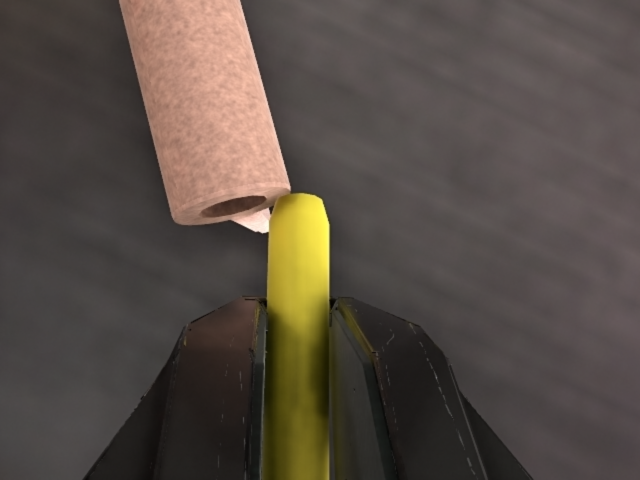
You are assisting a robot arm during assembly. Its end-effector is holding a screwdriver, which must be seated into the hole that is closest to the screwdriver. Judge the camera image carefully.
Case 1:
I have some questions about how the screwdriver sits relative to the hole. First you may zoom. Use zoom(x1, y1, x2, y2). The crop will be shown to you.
zoom(90, 130, 370, 410)
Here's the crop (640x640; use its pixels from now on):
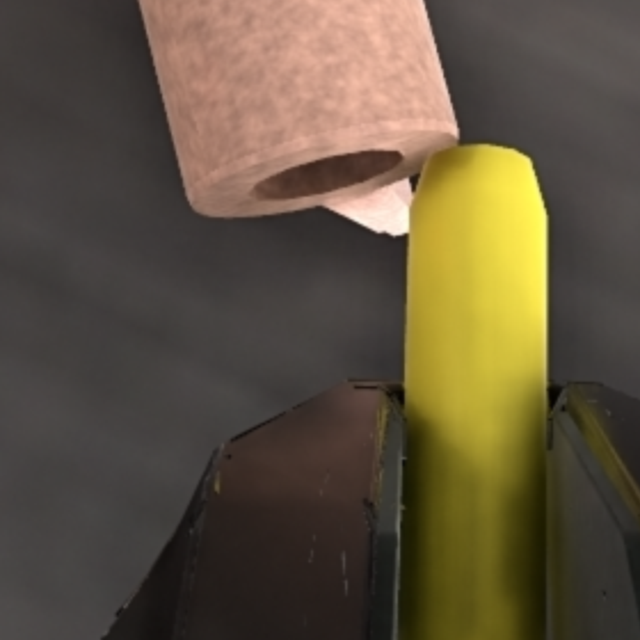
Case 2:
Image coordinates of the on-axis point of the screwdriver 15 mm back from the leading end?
[475, 403]
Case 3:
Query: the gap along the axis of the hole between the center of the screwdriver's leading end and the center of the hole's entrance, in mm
1
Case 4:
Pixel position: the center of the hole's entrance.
[326, 175]
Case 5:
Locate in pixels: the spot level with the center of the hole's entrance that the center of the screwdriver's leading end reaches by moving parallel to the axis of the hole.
[473, 145]
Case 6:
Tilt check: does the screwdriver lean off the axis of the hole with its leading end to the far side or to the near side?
far side
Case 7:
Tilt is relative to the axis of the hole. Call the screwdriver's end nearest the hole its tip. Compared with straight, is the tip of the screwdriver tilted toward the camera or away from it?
The tip is tilted 12° away from the camera.
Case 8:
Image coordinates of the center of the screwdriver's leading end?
[479, 166]
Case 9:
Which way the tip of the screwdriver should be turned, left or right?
It should be turned to the left.
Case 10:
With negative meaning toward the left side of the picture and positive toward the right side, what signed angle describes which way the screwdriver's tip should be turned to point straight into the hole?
-15°
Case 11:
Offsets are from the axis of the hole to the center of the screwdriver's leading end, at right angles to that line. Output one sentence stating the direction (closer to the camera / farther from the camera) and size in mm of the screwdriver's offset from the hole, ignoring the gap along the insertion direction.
The screwdriver is 2 mm farther from the camera.
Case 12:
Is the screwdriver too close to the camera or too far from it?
Too far
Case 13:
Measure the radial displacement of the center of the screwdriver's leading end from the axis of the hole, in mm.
9
